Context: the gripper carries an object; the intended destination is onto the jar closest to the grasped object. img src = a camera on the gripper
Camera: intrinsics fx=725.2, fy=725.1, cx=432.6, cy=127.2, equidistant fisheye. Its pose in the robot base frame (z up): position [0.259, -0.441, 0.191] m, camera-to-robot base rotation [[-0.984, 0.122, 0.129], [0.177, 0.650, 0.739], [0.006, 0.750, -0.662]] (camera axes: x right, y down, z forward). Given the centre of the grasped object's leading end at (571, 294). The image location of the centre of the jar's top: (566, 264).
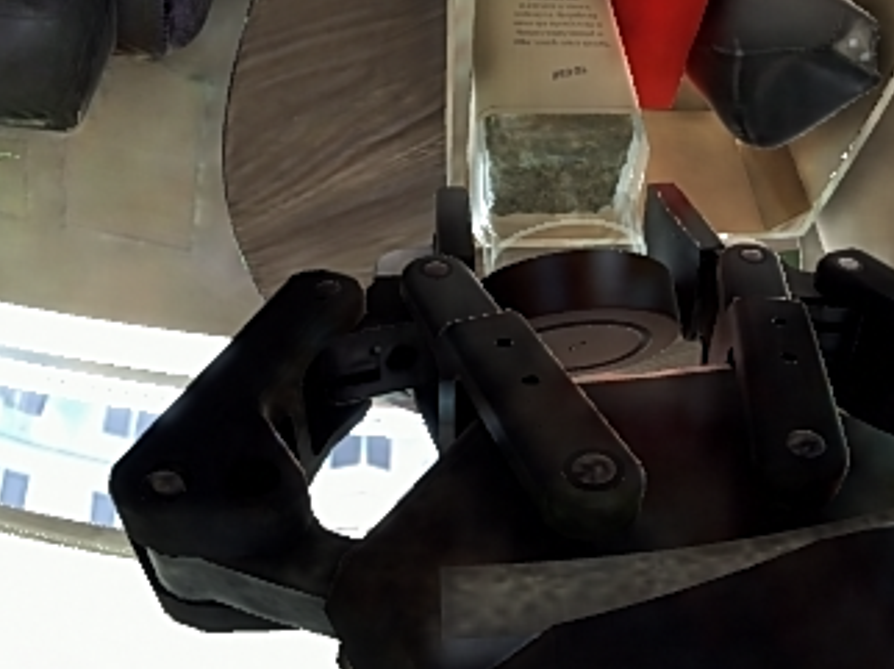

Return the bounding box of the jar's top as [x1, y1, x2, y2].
[486, 218, 646, 302]
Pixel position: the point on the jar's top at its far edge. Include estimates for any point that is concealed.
(570, 301)
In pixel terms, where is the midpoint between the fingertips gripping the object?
(554, 215)
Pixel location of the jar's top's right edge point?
(647, 252)
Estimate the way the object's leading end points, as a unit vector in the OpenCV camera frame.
[-0.01, -0.80, 0.60]
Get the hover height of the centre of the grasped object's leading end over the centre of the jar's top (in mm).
13 mm
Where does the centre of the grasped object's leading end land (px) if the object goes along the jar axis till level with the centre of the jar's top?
(564, 244)
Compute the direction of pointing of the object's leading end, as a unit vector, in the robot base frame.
[-0.01, -0.08, -1.00]
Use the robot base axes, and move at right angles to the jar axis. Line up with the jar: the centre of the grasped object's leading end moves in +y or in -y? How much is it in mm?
+y, 9 mm
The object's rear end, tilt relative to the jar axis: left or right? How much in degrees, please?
left, 1 deg
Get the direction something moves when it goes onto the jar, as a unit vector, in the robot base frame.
[0.00, 0.00, -1.00]
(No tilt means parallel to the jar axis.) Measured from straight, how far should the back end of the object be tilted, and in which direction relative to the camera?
4°, toward the camera
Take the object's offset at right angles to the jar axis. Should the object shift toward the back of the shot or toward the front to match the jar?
Toward the back
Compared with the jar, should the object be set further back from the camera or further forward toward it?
Further back
